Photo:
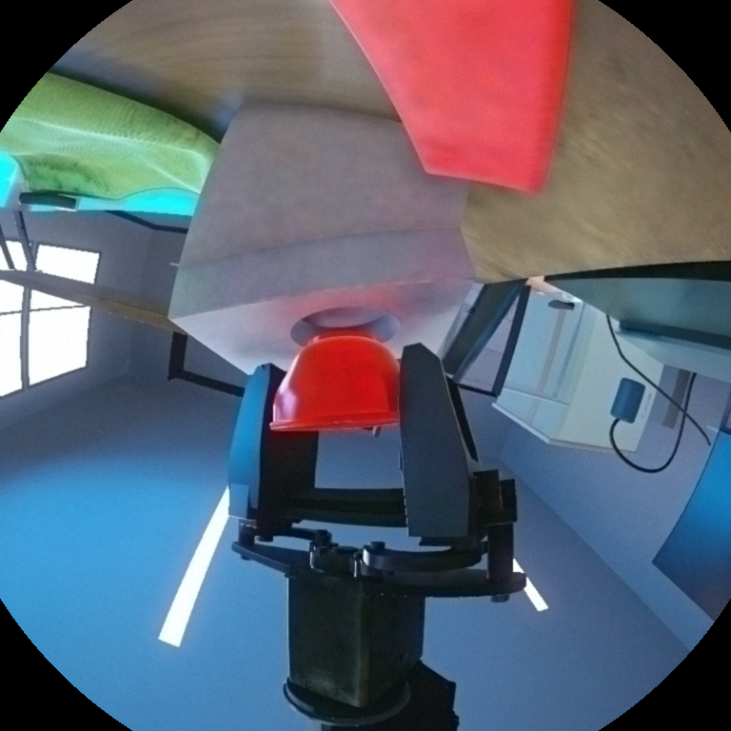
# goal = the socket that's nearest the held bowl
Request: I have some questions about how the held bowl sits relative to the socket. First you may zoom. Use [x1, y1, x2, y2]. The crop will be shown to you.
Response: [200, 200, 460, 460]
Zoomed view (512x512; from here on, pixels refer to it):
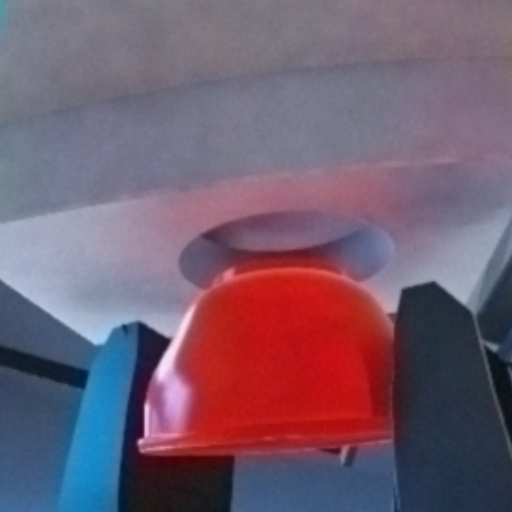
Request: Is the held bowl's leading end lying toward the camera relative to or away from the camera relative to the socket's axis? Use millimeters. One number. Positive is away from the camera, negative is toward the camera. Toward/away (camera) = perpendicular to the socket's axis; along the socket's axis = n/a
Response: -6.8
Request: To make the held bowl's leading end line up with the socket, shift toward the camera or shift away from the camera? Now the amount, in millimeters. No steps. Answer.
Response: 6.8 mm away
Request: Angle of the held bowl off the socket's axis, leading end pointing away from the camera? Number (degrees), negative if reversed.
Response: -3
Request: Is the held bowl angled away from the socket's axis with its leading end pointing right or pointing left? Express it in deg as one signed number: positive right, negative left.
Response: 1
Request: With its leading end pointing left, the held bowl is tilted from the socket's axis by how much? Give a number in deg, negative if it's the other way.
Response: -1
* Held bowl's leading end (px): [279, 282]
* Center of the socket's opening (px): [286, 262]
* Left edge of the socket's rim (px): [180, 271]
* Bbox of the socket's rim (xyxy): [178, 210, 393, 300]
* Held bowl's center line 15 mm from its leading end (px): [285, 371]
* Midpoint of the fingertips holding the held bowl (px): [299, 343]
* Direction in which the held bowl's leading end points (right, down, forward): [-0.08, -0.97, 0.24]
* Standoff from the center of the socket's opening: 6.4 mm
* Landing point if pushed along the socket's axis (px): [277, 247]
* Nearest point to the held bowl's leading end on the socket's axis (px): [289, 295]
